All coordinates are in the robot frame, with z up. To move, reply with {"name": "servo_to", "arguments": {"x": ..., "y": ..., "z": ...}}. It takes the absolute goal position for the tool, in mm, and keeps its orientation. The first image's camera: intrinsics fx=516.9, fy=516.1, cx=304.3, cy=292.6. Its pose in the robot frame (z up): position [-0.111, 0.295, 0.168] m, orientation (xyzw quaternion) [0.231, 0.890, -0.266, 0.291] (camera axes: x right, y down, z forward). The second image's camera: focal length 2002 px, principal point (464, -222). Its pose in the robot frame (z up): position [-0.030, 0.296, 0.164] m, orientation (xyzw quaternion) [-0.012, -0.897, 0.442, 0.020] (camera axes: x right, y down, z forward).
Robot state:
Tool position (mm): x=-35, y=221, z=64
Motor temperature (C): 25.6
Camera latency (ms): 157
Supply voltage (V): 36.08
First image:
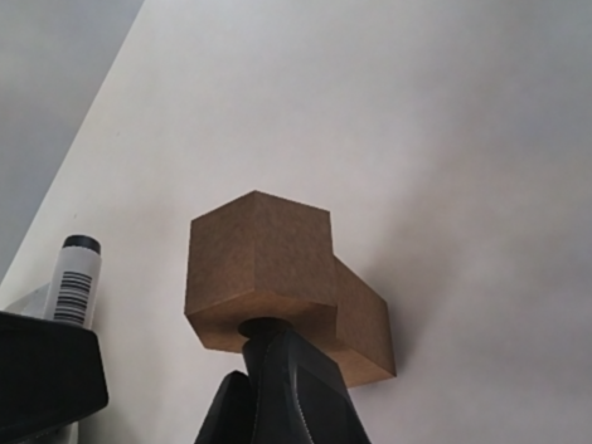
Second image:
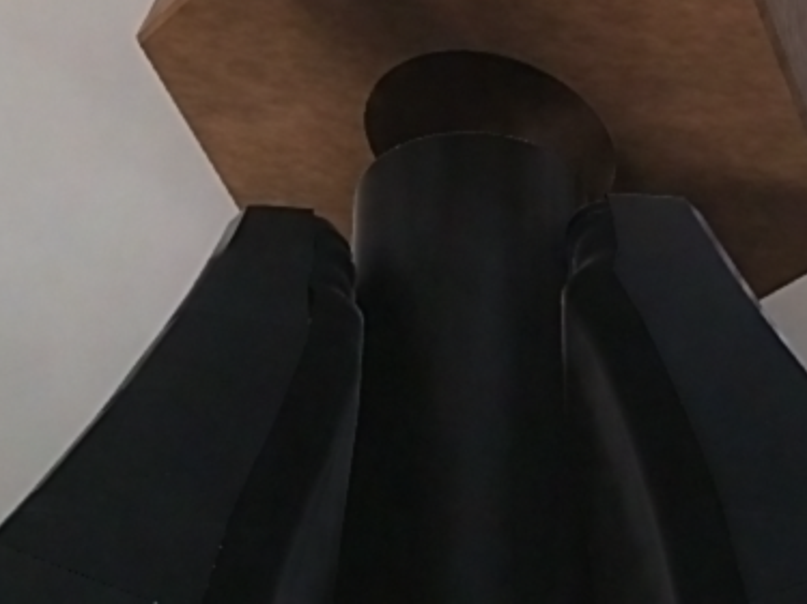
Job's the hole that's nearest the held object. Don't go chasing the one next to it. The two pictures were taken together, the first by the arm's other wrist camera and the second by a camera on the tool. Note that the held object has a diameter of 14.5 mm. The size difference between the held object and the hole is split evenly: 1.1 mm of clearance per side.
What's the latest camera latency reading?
157 ms

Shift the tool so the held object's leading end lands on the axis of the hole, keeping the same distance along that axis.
{"name": "servo_to", "arguments": {"x": -35, "y": 221, "z": 64}}
